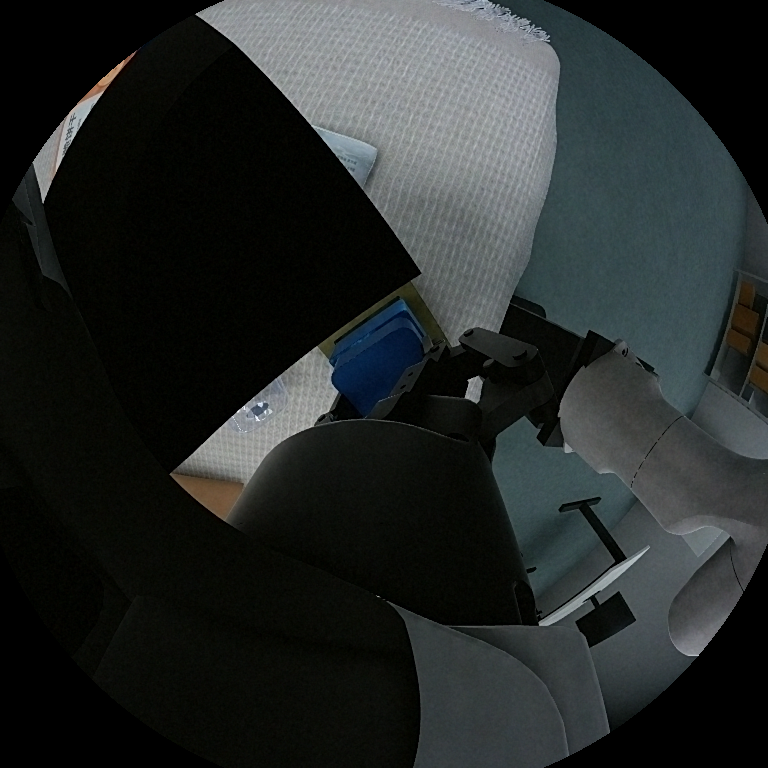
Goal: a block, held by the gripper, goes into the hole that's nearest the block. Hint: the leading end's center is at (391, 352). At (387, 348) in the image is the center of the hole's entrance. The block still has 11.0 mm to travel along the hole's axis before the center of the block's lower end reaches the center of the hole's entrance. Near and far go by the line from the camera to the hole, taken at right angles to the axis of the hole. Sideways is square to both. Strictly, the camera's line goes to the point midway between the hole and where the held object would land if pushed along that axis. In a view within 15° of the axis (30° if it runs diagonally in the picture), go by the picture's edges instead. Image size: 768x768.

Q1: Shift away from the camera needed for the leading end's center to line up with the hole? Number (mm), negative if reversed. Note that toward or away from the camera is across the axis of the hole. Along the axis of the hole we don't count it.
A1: 0.0
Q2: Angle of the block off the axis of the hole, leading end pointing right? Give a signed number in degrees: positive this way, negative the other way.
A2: 8
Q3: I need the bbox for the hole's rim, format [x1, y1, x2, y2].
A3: [333, 295, 438, 395]
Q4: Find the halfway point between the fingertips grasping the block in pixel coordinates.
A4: (390, 375)
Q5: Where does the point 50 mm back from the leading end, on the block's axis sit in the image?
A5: (392, 381)
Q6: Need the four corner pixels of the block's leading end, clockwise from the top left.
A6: (335, 343), (402, 298), (444, 361), (381, 400)
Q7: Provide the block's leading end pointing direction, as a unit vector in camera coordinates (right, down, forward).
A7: [0.00, -0.47, 0.88]
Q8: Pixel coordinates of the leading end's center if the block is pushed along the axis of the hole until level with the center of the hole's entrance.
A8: (388, 348)
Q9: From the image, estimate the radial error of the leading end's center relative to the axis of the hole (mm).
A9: 1.0 mm
